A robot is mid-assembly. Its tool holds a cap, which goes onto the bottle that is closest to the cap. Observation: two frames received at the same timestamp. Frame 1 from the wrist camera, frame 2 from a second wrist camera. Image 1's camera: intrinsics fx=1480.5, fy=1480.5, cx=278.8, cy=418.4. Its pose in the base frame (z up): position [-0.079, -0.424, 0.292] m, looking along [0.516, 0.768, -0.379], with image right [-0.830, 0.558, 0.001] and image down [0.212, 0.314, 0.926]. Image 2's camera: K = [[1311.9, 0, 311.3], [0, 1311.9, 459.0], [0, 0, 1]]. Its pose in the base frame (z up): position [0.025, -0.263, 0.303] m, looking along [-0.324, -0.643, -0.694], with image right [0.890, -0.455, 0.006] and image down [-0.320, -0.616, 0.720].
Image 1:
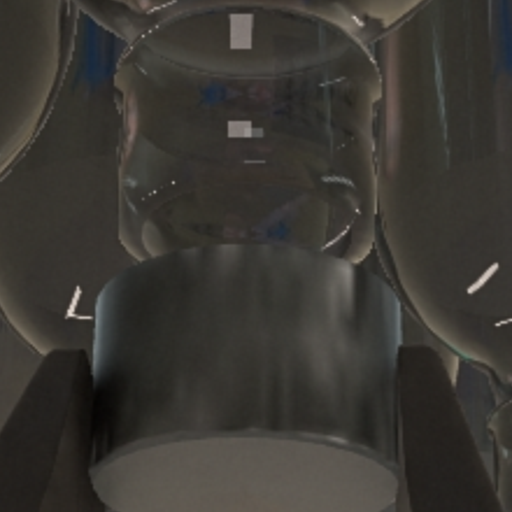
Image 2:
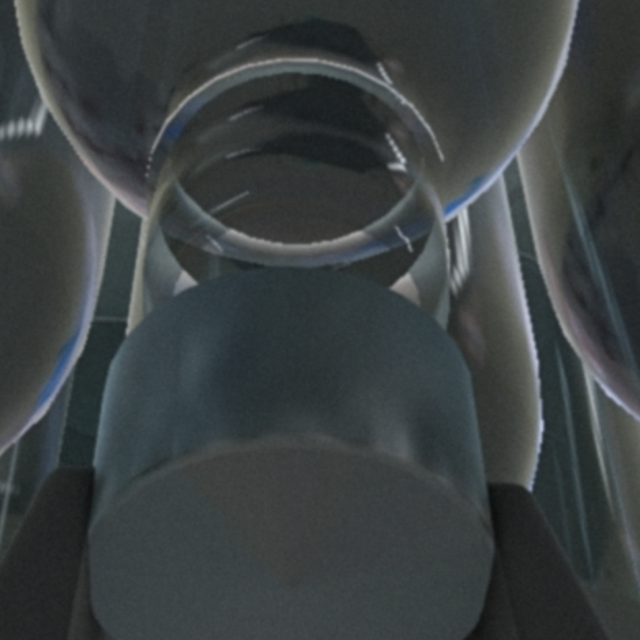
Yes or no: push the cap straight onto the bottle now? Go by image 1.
No. Shift the cap 2 mm to the far side. Then push it straight on.
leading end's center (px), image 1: (248, 316)
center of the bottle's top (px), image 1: (247, 238)
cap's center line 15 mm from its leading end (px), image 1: (246, 469)
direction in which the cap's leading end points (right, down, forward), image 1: [0.00, -0.93, 0.37]
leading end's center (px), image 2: (289, 414)
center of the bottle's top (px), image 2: (295, 320)
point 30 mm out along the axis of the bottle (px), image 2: (294, 623)
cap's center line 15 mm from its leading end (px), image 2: (289, 566)
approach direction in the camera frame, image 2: [-0.01, -0.72, 0.69]
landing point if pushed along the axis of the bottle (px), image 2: (289, 336)
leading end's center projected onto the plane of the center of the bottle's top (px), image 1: (249, 229)
